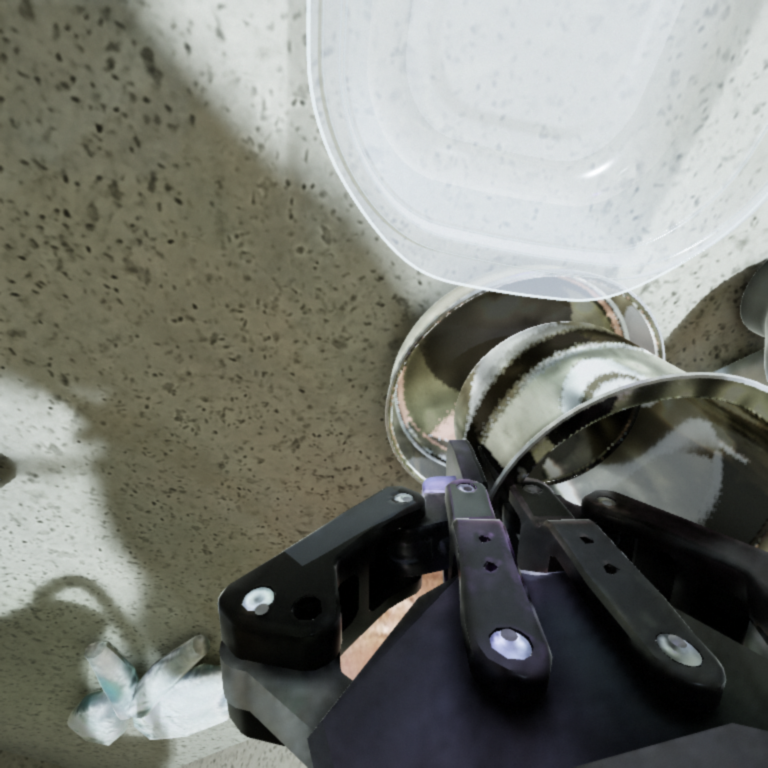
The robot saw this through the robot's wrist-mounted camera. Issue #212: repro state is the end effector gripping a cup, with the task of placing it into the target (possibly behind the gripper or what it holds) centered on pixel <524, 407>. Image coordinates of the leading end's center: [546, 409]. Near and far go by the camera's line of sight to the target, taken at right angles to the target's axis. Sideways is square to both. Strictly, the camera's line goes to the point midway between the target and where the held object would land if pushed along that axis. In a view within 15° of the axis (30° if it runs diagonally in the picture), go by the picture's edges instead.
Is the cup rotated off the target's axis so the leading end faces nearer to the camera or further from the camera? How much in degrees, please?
7.9° further
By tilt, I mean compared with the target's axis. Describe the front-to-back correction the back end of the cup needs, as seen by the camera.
Leaning away from the camera
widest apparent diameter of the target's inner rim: 280 px
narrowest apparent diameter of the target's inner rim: 205 px
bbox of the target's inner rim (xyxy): [391, 278, 658, 500]
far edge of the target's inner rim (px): [573, 480]
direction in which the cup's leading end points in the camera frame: [-0.05, -0.43, 0.90]
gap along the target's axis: 8.3 mm
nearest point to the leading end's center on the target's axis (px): [530, 417]
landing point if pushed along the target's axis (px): [539, 399]
